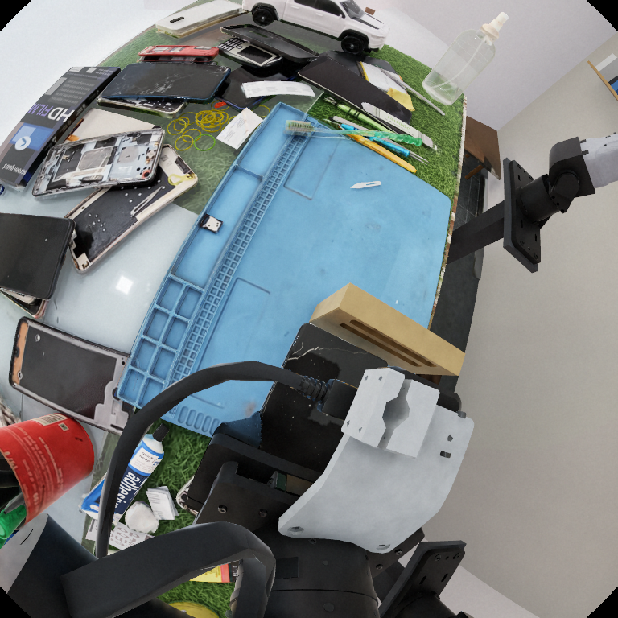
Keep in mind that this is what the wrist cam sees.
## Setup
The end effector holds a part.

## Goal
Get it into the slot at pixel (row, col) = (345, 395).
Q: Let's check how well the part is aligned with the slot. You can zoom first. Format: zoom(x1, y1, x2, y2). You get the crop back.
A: zoom(240, 280, 500, 540)
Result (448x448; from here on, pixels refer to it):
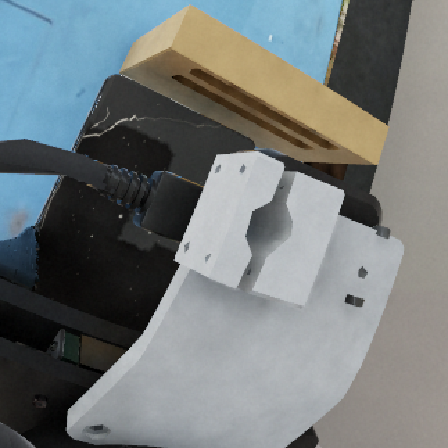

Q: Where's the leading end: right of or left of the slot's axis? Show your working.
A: Leading end at [186, 107], slot at [269, 112]
Gap along the axis ≈ 10.1 mm
Pushed straight in, it lands at [196, 86]
Its miss has a component of 77.5 px left
Scale that way ≈ 2.31 px/mm
Offset = 77.5 / 2.31 = 33.5 mm
Answer: Left

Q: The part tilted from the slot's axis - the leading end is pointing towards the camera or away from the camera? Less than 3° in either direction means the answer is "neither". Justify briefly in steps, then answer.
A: If it were straight, the part would be seen about 78° from end-on
It's seen about 82° from end-on
Its back end leans 82 - 78 = 4° away from the camera, so its leading end points towards the camera
Answer: Towards

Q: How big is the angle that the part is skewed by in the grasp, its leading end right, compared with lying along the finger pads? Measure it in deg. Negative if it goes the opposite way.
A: 0

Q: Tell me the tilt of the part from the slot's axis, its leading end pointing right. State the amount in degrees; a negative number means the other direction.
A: 0

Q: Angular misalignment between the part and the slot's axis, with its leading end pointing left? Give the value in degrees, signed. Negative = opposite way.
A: 0

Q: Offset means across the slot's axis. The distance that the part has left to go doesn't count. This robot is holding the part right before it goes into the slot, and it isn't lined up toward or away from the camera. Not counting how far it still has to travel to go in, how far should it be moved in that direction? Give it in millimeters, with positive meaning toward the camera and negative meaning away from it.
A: +6.6 mm

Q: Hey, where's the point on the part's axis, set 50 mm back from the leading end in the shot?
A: [137, 212]

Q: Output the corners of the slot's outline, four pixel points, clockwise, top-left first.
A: [186, 71], [197, 67], [342, 149], [326, 149]

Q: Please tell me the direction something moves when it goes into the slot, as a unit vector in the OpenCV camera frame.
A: [0.43, -0.87, 0.26]

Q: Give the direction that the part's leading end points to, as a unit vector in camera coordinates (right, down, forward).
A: [0.43, -0.89, 0.18]

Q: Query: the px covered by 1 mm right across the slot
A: 2.3
